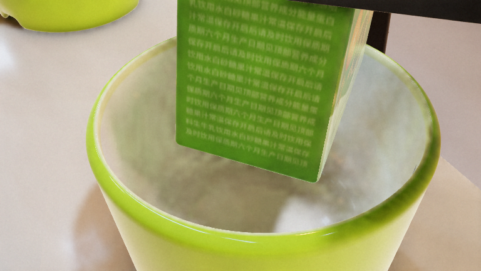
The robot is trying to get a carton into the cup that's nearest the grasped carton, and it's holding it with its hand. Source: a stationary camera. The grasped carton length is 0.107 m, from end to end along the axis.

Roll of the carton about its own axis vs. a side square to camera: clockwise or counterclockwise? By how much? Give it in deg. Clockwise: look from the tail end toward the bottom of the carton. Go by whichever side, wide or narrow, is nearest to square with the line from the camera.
12 degrees clockwise
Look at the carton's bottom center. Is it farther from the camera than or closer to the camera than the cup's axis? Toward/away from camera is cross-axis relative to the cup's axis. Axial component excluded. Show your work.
Bottom at (276, 100), cup at (262, 108)
Gap along the axis ≈ 4.1 mm
Pushed straight in, it lands at (276, 110)
Its miss has a component of 2.2 px closer to the camera
Scale that way ≈ 1.97 px/mm
Offset = 2.2 / 1.97 = 1.1 mm
=> Closer
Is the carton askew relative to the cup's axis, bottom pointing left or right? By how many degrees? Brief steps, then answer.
Bottom at (276, 100)
30 mm back along its center line: (288, 15)
If it were straight, that would be at (278, 15)
The difference has a component of 9.4 px right
At about 3.56 px/mm, that's 9.4 / 3.56 = 2.6 mm
Its tail end leans asin(2.6 / 30) = 5° that way, so its bottom points left
=> 5 degrees left
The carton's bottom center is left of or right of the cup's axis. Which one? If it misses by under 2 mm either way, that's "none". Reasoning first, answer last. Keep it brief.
Bottom at (276, 100), cup at (262, 108)
Gap along the axis ≈ 4.1 mm
Pushed straight in, it lands at (276, 110)
Its miss has a component of 14.1 px right
Scale that way ≈ 3.18 px/mm
Offset = 14.1 / 3.18 = 4.4 mm
=> Right
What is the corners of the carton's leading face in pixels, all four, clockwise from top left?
(245, 34), (361, 62), (316, 187), (173, 146)
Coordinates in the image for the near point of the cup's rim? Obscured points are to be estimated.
(258, 232)
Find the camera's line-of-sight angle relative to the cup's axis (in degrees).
52
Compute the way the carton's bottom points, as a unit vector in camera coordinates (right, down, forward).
[-0.08, 0.76, 0.65]
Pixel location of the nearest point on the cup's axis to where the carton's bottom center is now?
(262, 97)
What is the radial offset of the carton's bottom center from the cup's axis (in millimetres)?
4.6
